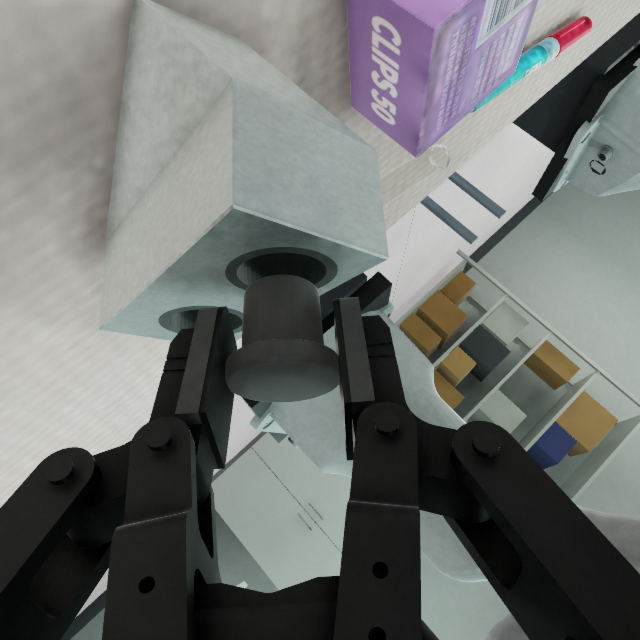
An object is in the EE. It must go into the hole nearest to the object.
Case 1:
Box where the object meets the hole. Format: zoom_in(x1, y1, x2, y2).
zoom_in(170, 220, 380, 430)
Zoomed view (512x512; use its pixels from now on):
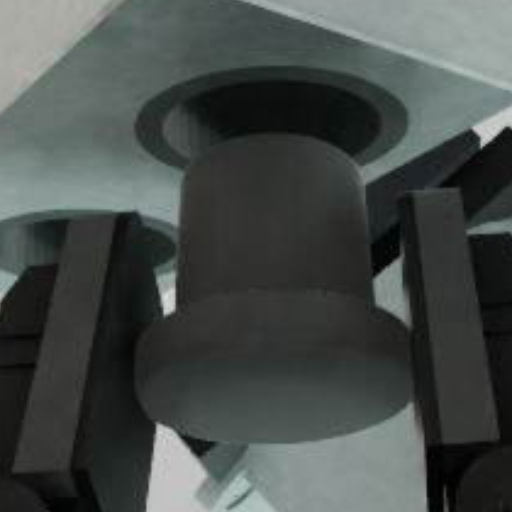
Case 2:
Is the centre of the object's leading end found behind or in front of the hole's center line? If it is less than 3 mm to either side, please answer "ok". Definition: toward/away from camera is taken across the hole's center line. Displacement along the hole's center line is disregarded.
ok
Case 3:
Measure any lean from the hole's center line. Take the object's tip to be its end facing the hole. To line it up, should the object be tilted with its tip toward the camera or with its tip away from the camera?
Tilt it 9° with its tip toward the camera.
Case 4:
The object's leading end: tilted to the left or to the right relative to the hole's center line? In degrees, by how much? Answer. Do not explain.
0°
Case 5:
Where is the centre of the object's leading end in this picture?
[272, 178]
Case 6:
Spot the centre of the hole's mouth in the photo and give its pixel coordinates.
[272, 130]
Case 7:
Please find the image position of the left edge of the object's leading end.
[180, 180]
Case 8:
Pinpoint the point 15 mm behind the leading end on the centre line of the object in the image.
[275, 293]
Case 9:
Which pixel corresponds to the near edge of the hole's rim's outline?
[271, 79]
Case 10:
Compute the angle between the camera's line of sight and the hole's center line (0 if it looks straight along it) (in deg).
65
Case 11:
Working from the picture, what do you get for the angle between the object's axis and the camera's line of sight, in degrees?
58
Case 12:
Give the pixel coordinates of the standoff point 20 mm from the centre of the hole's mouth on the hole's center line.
[278, 290]
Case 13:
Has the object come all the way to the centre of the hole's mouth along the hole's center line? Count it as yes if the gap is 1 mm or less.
No
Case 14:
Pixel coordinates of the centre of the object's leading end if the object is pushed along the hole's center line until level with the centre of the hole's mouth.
[270, 129]
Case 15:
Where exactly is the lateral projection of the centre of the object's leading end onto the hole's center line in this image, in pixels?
[274, 179]
